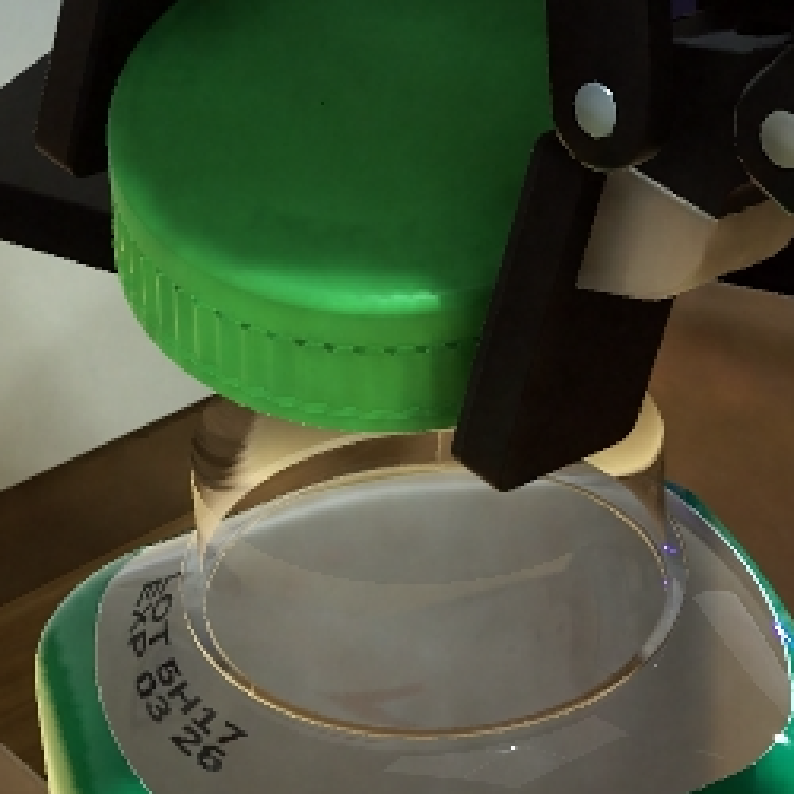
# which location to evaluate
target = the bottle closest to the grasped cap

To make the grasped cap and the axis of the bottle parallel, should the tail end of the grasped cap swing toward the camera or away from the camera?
Away

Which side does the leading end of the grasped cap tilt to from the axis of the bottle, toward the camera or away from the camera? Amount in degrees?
Away, 12 degrees

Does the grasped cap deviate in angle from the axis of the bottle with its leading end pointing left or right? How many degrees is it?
0 degrees
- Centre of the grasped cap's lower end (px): (395, 227)
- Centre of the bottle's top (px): (432, 563)
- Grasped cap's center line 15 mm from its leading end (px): (391, 121)
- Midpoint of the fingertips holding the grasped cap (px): (317, 325)
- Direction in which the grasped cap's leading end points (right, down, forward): [0.08, 0.68, 0.73]
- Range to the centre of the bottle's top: 40.5 cm
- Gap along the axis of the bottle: 43 mm
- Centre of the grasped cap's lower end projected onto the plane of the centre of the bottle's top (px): (412, 557)
